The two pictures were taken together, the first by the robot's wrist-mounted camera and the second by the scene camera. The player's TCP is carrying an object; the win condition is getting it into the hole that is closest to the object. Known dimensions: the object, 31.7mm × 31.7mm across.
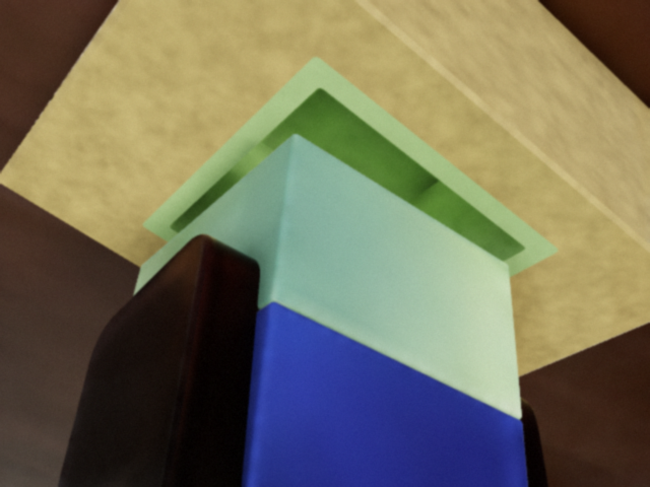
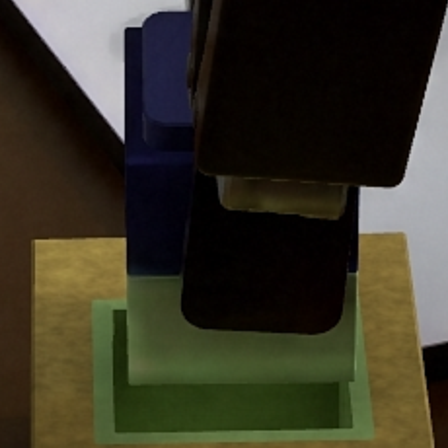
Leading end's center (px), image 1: (319, 264)
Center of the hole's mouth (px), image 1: (339, 237)
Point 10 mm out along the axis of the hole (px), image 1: (325, 297)
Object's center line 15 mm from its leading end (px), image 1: (309, 376)
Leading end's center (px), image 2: (239, 312)
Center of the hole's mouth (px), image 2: (229, 367)
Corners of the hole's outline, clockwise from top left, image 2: (111, 309), (340, 304), (353, 428), (114, 433)
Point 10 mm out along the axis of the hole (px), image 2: (229, 307)
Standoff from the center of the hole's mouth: 7.4 mm
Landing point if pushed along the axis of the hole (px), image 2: (239, 357)
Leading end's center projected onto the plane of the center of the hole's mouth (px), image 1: (330, 220)

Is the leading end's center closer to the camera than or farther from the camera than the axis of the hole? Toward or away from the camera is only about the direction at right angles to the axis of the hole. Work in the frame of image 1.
Closer

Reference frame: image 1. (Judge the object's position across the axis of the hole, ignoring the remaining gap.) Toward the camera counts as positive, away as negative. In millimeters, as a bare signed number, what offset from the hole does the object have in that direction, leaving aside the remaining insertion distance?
2.7

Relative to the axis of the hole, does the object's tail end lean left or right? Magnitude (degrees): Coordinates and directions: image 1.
7 degrees right

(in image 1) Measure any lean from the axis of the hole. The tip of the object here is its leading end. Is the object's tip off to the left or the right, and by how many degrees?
The left, 7°

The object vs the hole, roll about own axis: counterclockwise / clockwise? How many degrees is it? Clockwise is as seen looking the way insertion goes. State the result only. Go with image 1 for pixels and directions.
1 degree clockwise

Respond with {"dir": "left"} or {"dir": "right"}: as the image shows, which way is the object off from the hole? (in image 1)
{"dir": "left"}

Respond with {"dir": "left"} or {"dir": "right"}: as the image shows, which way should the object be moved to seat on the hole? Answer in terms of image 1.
{"dir": "right"}

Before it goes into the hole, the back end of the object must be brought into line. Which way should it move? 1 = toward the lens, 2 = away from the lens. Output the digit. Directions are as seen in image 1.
1

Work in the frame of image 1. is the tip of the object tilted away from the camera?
no

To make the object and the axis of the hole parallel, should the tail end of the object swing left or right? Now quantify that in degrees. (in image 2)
0 degrees
